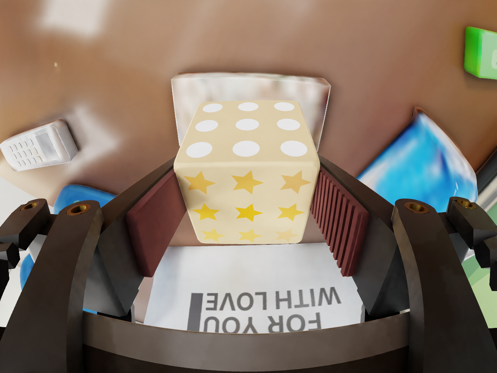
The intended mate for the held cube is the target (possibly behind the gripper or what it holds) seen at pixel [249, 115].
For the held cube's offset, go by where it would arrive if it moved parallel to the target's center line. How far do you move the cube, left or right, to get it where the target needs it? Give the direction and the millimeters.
1 mm left
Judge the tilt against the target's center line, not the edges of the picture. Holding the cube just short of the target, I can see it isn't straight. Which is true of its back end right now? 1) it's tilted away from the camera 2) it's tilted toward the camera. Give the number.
1
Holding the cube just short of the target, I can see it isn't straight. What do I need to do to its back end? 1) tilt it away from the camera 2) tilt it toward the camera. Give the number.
2
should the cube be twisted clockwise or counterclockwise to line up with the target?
clockwise
